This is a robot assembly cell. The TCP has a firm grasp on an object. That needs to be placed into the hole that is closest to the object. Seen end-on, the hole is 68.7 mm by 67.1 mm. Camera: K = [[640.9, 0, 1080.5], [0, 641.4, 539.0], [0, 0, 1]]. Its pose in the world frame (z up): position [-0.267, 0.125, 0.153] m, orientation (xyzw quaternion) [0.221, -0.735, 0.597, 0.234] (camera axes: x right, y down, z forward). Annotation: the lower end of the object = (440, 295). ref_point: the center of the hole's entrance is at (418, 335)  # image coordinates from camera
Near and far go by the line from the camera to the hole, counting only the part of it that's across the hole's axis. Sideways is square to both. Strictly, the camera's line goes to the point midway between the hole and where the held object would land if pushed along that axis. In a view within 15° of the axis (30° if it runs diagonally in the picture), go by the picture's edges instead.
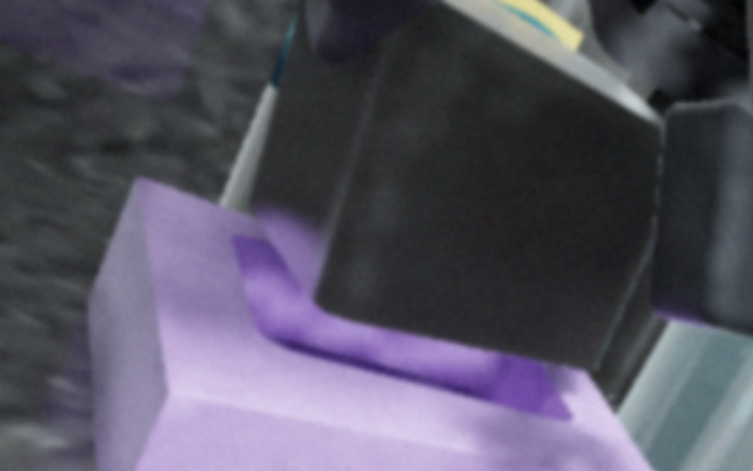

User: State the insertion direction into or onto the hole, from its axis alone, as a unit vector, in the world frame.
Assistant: [0.00, 0.00, -1.00]

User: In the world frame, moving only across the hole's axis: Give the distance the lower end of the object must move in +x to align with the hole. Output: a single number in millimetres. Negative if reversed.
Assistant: -8.3

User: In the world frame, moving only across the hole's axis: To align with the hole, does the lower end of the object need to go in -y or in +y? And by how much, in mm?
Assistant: +y, 9.2 mm

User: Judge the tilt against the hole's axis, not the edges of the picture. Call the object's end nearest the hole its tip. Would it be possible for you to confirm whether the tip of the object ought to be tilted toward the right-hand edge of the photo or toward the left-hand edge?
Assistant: It ought to be tilted toward the left-hand edge.

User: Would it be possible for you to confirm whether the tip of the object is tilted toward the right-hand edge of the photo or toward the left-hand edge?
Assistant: It is tilted toward the right-hand edge.

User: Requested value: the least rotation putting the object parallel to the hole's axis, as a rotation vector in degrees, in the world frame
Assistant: [5, -2, 0]

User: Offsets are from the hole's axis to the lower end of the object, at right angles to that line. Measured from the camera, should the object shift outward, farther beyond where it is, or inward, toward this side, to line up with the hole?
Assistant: Inward

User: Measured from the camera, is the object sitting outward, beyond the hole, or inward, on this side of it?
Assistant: Outward

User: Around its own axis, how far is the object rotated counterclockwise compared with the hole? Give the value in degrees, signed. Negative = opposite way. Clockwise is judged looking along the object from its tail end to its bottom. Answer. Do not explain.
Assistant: +7

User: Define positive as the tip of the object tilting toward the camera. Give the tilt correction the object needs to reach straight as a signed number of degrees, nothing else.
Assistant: 2

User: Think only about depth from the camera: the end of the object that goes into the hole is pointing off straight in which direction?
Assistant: Away from the camera
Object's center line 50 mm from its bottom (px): (492, 151)
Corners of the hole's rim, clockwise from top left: (228, 227), (519, 330), (579, 426), (260, 343)
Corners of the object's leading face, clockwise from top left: (239, 197), (521, 281), (604, 376), (319, 317)
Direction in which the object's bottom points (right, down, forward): [-0.57, 0.78, 0.26]
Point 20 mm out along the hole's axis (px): (446, 281)
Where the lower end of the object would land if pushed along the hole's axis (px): (426, 322)
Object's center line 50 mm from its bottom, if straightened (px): (510, 159)
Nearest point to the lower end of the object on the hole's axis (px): (433, 307)
